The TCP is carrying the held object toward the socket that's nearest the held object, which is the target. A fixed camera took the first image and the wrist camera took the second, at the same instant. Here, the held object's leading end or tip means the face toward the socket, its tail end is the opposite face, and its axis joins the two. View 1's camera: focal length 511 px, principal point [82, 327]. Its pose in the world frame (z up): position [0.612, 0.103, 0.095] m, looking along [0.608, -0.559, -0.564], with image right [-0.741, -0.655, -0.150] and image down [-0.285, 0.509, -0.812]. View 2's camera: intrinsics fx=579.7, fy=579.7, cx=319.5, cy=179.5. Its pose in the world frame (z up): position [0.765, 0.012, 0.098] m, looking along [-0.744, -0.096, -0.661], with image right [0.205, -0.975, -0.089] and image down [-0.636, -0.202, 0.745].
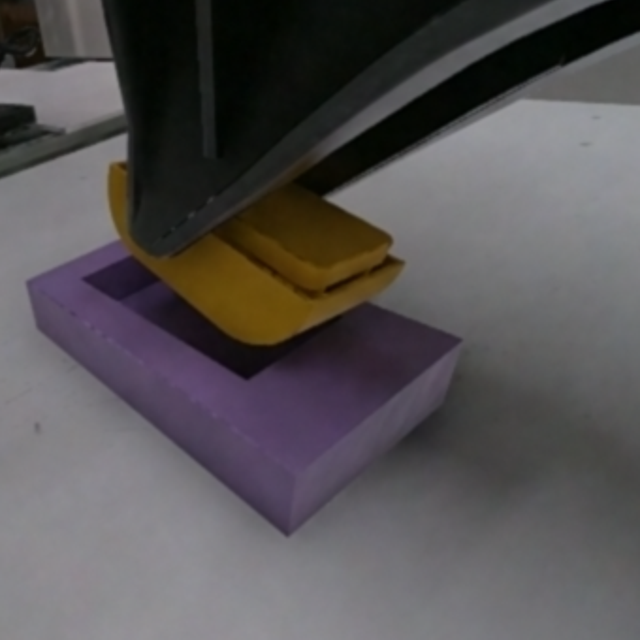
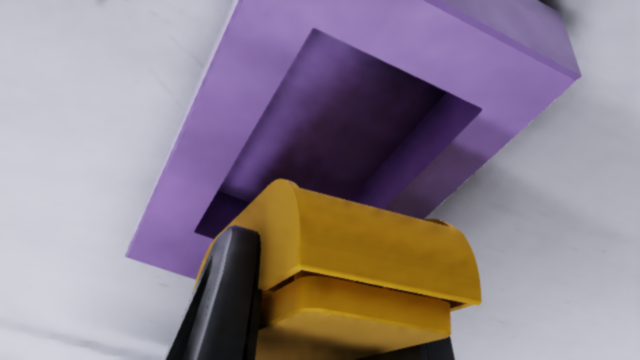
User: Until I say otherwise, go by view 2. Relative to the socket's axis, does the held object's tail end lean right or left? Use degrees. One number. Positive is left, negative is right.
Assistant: -2.7

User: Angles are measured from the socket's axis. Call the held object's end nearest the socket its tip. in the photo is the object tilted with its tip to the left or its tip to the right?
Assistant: left

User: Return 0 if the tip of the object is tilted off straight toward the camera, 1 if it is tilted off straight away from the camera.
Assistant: 0

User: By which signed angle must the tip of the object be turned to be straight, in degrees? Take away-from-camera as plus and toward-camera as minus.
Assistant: +15.6°

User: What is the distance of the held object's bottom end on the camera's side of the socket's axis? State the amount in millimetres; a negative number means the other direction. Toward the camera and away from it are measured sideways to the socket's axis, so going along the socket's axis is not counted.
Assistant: -7.0

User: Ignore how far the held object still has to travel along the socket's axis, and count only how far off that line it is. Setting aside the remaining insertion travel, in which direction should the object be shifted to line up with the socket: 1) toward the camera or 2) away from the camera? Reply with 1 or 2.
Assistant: 1

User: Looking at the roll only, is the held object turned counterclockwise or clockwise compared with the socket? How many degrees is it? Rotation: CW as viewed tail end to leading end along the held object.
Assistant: 0.7 degrees clockwise
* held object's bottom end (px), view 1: [221, 274]
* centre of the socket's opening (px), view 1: [195, 295]
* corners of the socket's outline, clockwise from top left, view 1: [79, 278], [162, 240], [344, 316], [246, 381]
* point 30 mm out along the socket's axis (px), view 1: [192, 188]
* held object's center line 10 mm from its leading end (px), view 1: [232, 241]
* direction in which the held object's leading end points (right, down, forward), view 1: [-0.10, 0.75, 0.66]
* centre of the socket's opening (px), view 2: [316, 179]
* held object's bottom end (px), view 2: [312, 229]
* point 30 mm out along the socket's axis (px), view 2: [300, 310]
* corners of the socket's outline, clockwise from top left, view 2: [313, 27], [483, 109], [319, 275], [193, 232]
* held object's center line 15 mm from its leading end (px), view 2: [307, 301]
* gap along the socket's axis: 7.5 mm
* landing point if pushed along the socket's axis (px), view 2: [316, 201]
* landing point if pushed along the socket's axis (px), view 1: [221, 299]
